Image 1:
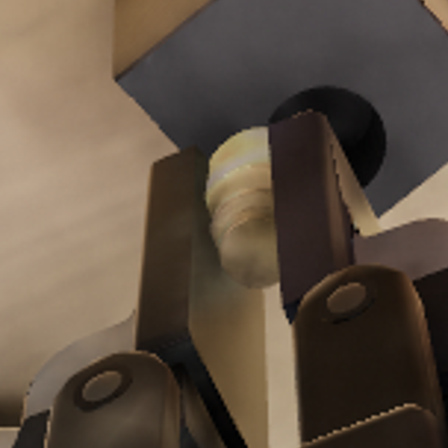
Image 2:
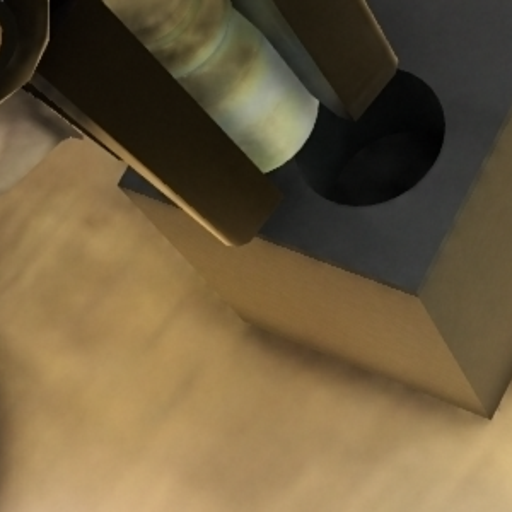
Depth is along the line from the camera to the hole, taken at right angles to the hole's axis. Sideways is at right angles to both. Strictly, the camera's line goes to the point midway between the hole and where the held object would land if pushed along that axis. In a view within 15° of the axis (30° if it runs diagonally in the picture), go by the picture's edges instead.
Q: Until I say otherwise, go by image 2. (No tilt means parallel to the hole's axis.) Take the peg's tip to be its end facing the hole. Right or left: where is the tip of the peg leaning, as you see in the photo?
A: right
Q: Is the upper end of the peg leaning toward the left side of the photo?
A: Yes
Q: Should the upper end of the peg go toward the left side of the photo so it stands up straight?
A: No
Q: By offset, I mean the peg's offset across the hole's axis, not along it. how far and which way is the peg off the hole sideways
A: 8.4 mm left
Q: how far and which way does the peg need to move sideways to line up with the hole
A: 8.4 mm right
